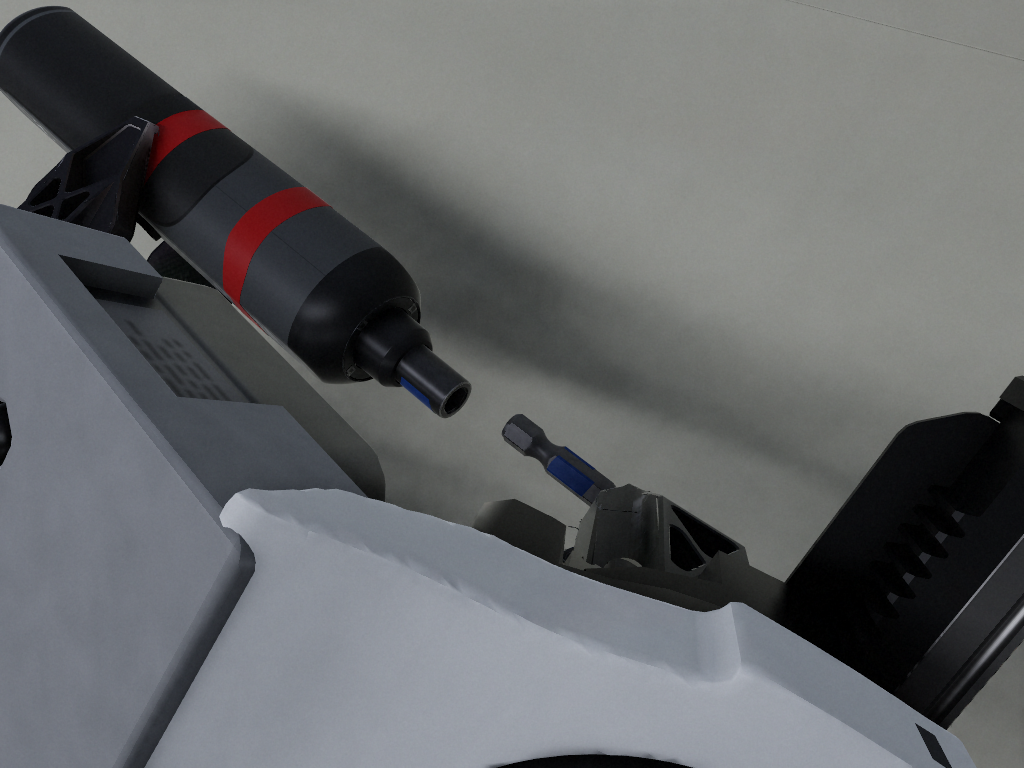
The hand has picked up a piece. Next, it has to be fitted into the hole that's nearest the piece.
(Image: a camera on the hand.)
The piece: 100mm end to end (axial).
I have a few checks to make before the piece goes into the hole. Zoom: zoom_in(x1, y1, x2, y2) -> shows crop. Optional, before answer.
zoom_in(390, 350, 590, 550)
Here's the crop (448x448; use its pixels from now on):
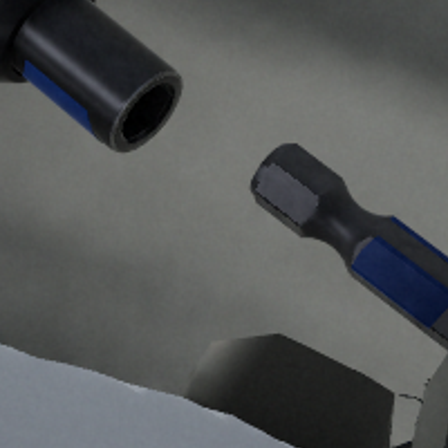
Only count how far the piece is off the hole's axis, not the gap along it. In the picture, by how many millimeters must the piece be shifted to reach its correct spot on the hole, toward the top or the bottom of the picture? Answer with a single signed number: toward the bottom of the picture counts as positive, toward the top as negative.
+3.4 mm
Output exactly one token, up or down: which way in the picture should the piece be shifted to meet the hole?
down
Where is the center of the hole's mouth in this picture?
[148, 113]
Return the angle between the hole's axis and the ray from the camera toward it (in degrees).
65 degrees
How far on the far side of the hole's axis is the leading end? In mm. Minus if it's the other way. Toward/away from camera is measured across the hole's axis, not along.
-3.2
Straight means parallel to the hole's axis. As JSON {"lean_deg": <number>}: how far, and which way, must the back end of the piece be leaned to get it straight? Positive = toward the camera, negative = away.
{"lean_deg": 6}
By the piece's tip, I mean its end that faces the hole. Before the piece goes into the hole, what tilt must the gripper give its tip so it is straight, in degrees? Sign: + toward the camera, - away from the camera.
-6°
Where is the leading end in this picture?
[267, 166]
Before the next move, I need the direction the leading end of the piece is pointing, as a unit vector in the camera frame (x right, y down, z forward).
[-0.77, -0.57, 0.28]
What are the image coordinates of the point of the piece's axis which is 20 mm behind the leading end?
[433, 292]
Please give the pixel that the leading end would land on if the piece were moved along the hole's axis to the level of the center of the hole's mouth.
[159, 78]
